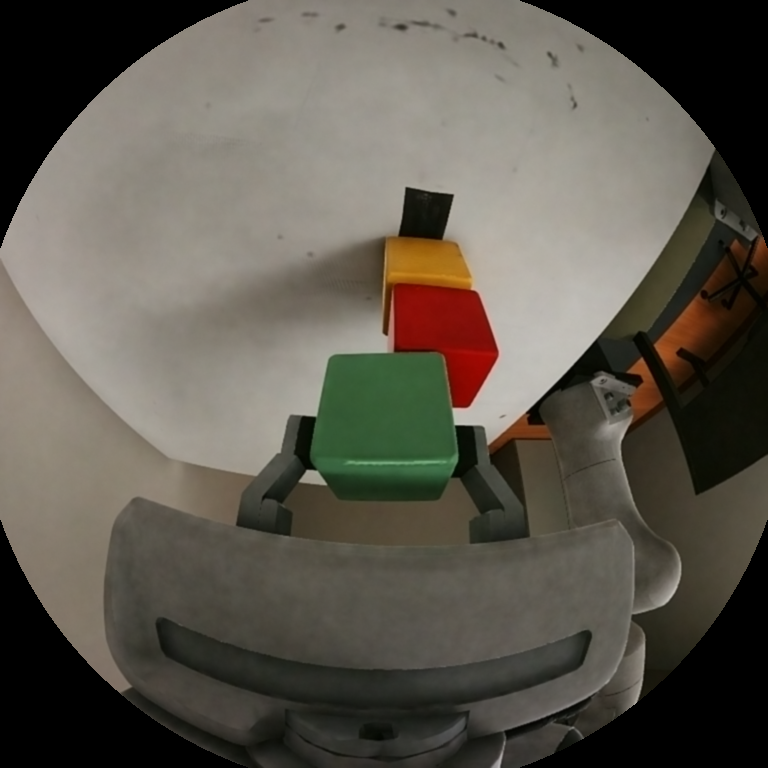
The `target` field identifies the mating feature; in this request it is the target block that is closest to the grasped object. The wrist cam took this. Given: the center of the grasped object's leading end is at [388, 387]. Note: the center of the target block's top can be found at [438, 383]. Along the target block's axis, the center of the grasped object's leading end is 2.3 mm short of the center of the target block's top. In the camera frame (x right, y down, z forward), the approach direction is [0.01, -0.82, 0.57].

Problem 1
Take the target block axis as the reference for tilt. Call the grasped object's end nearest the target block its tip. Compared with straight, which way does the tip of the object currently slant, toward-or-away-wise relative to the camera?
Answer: Away from the camera

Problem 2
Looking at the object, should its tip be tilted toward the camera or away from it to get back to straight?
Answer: toward

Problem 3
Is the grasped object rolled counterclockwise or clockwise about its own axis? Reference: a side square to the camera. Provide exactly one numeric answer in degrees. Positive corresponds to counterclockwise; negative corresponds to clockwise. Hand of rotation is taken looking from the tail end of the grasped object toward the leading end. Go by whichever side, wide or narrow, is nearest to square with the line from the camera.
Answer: 3

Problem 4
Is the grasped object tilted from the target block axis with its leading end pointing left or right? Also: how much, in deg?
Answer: 0°

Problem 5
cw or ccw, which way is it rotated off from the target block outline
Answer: ccw

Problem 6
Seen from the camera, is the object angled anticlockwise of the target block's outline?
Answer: Yes

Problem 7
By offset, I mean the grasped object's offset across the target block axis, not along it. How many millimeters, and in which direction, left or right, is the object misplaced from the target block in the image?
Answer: 23.9 mm, left

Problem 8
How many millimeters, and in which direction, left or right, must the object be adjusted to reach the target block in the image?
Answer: 23.9 mm, right

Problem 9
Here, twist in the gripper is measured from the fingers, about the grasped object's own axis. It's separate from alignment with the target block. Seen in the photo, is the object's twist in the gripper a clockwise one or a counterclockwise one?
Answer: It's a counterclockwise twist.

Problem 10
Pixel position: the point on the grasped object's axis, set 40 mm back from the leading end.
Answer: [386, 468]

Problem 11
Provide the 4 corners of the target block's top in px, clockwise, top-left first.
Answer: [393, 347], [501, 354], [469, 409], [386, 407]

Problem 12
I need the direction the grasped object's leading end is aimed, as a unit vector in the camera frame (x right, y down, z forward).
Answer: [0.02, -0.78, 0.63]

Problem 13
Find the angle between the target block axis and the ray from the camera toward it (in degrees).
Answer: 56°

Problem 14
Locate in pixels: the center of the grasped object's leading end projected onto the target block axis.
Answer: [439, 387]

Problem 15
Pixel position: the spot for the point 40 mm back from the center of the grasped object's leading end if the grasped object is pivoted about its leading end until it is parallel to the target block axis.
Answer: [387, 471]

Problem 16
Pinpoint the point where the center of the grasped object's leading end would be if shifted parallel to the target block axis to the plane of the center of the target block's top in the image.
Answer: [388, 383]
